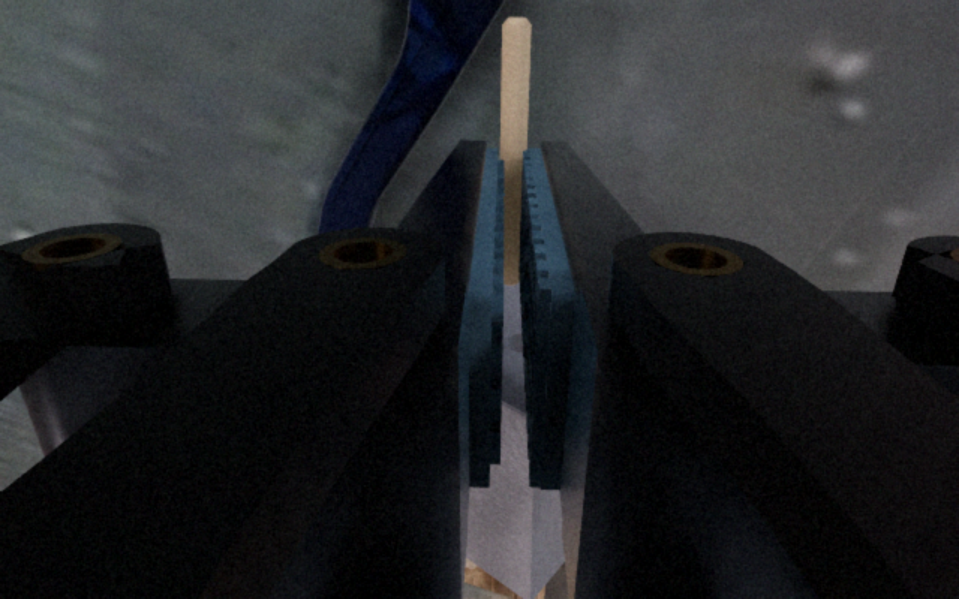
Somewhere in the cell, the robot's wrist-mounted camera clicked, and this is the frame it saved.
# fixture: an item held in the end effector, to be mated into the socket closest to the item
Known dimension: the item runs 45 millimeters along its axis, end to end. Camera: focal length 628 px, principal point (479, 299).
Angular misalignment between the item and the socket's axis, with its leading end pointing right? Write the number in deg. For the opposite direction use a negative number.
-1.4
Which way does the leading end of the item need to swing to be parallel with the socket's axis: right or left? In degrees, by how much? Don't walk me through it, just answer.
right, 1.4°
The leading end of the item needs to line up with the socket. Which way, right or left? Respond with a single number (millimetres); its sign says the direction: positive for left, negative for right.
-2.7
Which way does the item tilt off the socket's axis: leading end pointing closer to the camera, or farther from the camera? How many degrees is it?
closer, 4.8°
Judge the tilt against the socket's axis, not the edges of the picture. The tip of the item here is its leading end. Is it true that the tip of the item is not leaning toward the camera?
No
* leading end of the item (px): (510, 282)
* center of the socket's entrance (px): (524, 342)
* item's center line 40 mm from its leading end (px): (516, 50)
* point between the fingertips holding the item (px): (511, 212)
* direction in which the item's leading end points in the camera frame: [0.00, 0.90, 0.44]
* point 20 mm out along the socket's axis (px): (525, 251)
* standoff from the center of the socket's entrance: 13.6 mm
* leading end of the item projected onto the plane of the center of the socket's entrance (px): (510, 343)
